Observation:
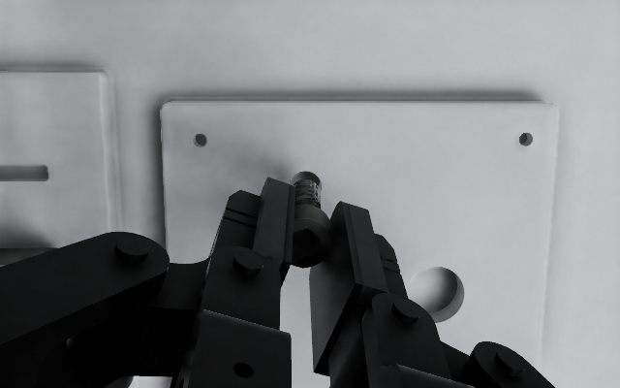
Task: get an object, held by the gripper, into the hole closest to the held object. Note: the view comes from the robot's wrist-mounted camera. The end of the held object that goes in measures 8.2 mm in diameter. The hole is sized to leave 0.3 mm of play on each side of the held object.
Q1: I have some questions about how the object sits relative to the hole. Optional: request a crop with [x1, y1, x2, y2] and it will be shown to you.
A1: [260, 160, 360, 260]
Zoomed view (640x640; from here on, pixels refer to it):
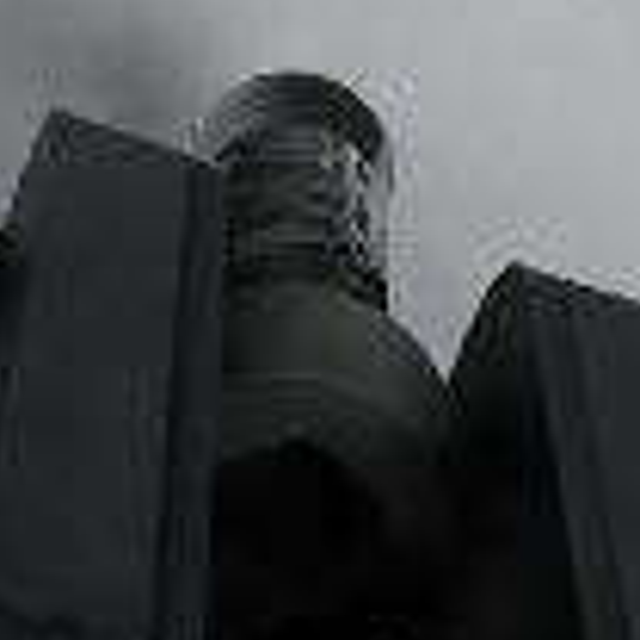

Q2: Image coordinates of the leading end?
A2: (287, 212)

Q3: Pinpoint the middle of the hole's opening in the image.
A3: (289, 173)

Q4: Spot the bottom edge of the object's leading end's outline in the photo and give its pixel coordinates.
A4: (287, 302)

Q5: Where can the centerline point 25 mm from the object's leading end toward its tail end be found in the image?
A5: (281, 494)

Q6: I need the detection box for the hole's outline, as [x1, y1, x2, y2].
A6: [188, 72, 389, 271]

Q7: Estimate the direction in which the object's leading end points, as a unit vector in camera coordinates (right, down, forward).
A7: [0.00, -0.41, 0.91]

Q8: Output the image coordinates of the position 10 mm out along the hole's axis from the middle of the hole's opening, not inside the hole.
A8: (293, 217)

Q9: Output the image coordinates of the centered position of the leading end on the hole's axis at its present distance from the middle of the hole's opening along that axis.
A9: (292, 209)

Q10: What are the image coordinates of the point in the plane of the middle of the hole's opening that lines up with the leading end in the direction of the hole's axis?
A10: (284, 175)

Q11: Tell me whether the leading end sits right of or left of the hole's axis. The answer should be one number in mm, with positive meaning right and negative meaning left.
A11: -0.2

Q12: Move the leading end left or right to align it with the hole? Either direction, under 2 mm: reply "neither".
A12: neither

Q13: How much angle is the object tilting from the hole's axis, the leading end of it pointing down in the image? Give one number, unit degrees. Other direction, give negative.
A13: -13

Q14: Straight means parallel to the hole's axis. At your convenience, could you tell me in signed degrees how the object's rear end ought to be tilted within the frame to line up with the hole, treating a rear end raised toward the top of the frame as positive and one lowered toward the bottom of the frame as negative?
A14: +13°

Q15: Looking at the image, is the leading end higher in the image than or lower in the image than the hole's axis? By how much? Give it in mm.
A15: Lower, 0.1 mm

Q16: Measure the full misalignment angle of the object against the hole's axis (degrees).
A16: 13 degrees
